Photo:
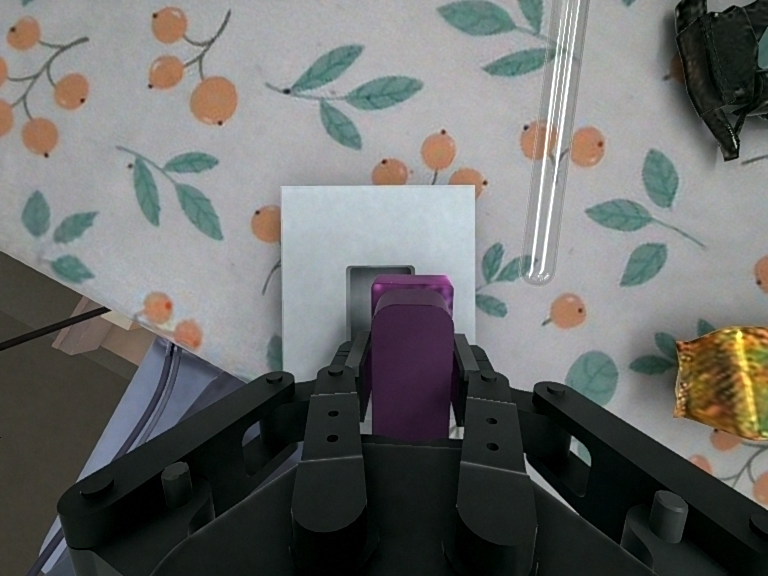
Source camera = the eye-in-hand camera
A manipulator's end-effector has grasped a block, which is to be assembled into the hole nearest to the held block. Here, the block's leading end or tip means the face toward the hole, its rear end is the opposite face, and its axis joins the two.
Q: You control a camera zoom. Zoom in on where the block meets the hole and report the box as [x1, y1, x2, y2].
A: [300, 220, 530, 450]
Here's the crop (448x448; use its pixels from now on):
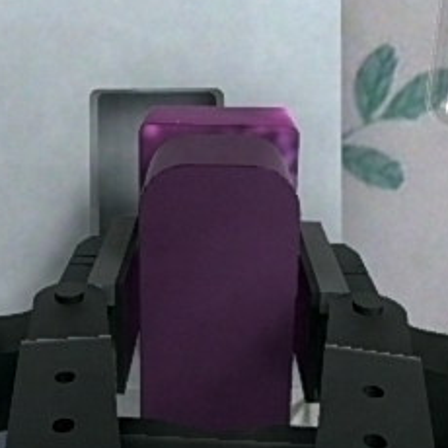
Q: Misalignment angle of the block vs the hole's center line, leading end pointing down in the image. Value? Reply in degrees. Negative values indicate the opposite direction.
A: -13
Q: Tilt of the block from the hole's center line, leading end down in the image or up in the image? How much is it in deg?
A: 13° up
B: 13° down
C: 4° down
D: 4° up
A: A
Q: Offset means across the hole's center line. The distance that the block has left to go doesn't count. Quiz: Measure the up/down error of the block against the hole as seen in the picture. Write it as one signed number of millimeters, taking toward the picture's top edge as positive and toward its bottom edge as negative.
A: -3.0 mm
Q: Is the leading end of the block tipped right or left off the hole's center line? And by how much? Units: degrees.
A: 4° right
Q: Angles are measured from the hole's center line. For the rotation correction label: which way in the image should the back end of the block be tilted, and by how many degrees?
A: Right, 4°
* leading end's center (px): [215, 236]
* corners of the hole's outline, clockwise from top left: [89, 88], [224, 87], [225, 342], [91, 343]
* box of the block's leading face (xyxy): [146, 105, 290, 358]
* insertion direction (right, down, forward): [-0.01, -0.02, 1.00]
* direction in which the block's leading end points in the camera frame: [0.07, -0.24, 0.97]
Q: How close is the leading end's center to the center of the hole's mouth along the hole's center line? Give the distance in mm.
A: Hard to tell from nearly end-on: probably 1 to 20 mm. A look from the side would settle it.
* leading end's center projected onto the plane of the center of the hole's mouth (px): [210, 227]
